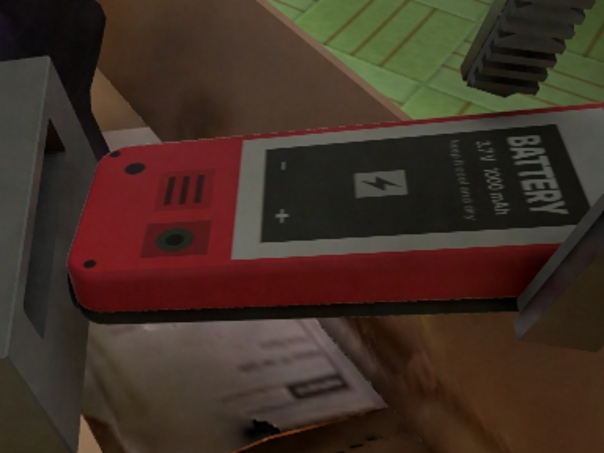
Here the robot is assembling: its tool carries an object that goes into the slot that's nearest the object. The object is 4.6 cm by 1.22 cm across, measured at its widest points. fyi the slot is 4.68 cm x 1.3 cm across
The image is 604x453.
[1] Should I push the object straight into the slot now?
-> Not yet. Twist the object 21 degrees counterclockwise, as seen from its tail end. Shift the object 2.1 mm up in the image and 3.6 mm closer to the camera. Then slide it straight in.
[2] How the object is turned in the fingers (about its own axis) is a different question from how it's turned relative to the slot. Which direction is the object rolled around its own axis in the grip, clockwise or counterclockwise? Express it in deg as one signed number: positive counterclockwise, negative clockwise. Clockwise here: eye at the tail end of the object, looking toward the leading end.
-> -21
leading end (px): (88, 230)
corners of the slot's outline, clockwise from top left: (49, 115), (66, 151), (43, 342), (22, 308)
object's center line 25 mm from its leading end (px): (207, 222)
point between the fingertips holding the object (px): (522, 191)
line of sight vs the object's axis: 74 degrees
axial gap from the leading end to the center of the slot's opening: 7.8 mm
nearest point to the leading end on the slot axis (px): (82, 219)
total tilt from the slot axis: 1 degree
